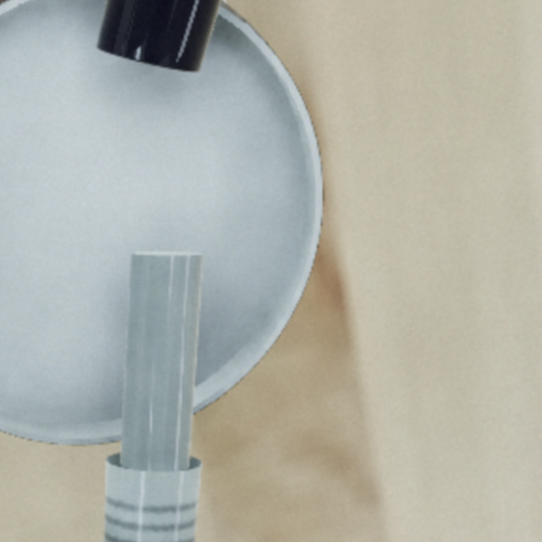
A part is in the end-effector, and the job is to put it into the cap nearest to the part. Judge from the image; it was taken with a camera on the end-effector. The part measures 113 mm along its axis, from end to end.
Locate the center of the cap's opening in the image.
[147, 61]
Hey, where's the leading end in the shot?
[166, 253]
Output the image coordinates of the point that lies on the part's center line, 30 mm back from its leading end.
[152, 486]
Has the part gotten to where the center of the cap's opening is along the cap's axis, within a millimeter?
no
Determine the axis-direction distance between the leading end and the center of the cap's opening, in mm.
20.8 mm
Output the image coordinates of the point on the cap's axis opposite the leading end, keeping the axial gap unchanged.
[101, 233]
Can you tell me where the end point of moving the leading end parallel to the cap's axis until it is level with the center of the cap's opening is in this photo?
[217, 79]
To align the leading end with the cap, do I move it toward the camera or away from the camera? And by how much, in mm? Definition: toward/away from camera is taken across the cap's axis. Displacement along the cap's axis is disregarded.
Can't tell exactly from this view: probably between 5.0 mm toward and 10.0 mm away. I'd look again from closer, or from another side.
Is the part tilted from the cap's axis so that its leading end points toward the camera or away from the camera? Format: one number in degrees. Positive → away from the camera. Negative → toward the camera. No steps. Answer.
8
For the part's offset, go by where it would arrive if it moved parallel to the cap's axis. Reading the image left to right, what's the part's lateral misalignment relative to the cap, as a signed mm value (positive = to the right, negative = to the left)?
+8.6 mm
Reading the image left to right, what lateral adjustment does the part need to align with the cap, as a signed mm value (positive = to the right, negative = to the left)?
-8.6 mm
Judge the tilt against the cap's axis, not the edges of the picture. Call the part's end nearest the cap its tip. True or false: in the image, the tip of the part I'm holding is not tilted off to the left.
False
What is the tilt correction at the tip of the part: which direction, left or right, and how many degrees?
Right, 13°
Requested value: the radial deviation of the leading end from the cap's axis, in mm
8.8 mm
